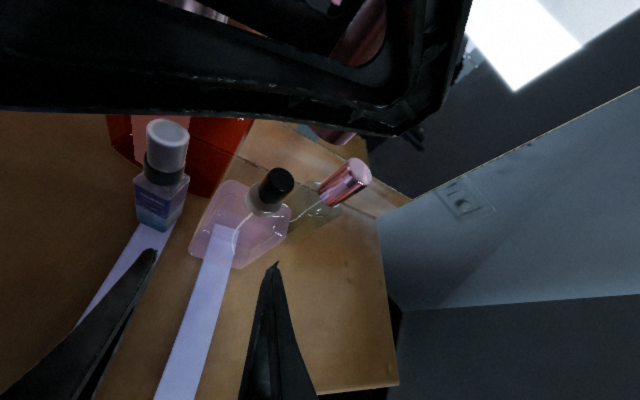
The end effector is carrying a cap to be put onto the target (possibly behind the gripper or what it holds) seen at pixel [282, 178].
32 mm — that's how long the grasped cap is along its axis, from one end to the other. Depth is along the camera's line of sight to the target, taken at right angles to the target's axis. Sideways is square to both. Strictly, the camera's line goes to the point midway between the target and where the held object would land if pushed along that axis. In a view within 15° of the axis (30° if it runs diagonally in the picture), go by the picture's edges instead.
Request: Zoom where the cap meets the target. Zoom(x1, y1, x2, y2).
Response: zoom(250, 50, 400, 200)
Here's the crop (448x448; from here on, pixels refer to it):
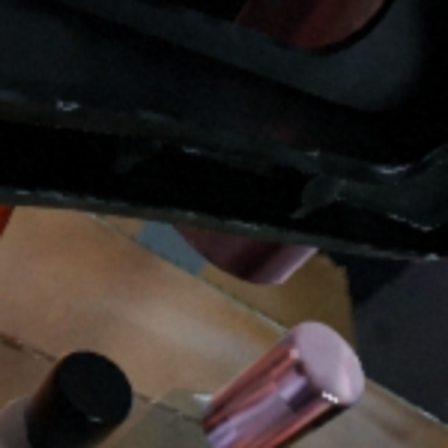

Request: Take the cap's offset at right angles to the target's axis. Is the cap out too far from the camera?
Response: Yes

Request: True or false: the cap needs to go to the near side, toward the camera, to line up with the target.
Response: True
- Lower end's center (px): (224, 212)
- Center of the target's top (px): (97, 384)
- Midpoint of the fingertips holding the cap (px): (441, 115)
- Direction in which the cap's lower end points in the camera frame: [-0.58, 0.44, 0.69]
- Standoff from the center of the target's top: 26.2 mm
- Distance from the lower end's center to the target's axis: 6.4 mm
